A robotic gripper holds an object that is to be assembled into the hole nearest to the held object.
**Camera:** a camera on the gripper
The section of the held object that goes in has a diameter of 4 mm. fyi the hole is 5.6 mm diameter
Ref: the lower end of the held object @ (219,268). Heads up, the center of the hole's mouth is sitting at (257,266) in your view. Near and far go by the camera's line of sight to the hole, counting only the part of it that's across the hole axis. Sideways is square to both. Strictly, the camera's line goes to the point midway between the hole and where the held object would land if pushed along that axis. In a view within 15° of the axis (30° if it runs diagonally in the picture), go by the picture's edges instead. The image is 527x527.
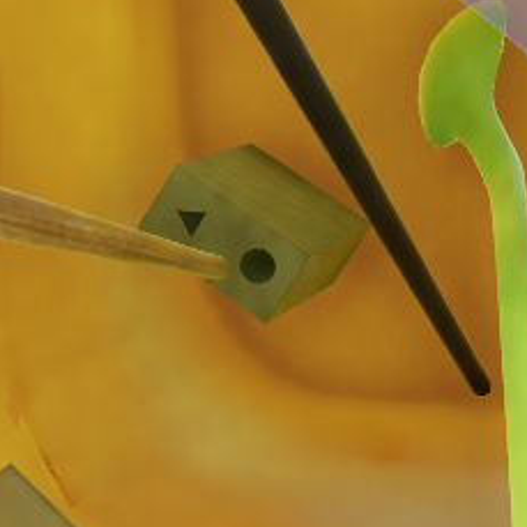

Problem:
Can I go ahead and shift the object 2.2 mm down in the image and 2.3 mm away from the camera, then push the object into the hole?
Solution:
Not yet. That move goes the wrong way. Tilt the object's rear end 9.0 degrees down in the image and 9.3 degrees away from the camera, pivoting on its leading end. Move the object 2.2 mm down in the image and 2.3 mm towards the camera. Then guide it straight in.
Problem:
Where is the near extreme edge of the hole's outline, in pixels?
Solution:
(273,258)
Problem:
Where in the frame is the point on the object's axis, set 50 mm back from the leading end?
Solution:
(120,243)
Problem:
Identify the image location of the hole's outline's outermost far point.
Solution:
(241,273)
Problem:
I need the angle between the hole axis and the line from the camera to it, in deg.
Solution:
19.3 degrees
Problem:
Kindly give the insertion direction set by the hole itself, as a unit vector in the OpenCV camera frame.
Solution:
[0.49, -0.09, 0.87]
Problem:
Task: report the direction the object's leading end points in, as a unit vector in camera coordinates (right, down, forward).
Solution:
[0.42, 0.13, 0.90]
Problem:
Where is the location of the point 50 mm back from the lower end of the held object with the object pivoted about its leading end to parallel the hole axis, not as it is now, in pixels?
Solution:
(91,327)
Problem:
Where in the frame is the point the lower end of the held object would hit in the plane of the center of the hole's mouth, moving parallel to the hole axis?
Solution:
(238,259)
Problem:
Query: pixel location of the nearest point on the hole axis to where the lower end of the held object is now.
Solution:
(239,275)
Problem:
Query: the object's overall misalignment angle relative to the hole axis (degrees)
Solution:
12.9 degrees
